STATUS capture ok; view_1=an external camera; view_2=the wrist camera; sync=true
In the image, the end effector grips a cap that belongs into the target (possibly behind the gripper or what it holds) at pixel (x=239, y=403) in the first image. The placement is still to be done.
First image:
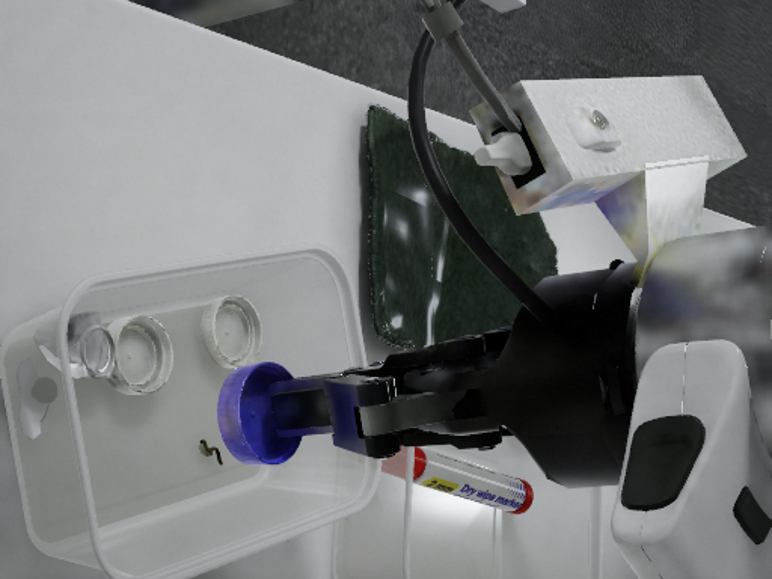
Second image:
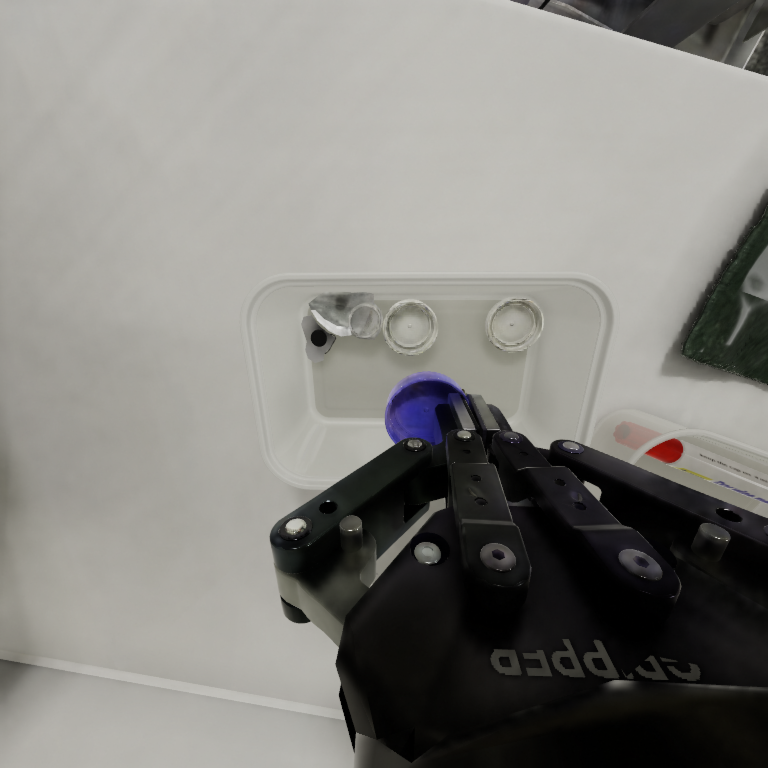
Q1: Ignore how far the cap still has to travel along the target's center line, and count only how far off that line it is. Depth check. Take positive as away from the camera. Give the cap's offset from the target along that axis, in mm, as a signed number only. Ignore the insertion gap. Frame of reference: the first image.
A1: +1.9
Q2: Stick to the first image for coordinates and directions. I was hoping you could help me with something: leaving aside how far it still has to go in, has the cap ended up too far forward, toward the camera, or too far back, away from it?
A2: back
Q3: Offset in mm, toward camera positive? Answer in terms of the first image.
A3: -1.9 mm
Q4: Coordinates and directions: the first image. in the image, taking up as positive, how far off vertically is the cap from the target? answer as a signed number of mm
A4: -5.0 mm
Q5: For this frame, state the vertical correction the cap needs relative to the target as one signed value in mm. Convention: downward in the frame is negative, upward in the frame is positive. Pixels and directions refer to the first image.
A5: +5.0 mm
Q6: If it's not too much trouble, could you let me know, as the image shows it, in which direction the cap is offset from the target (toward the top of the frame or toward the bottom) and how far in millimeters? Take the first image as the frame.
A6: Toward the bottom of the frame, 5.0 mm
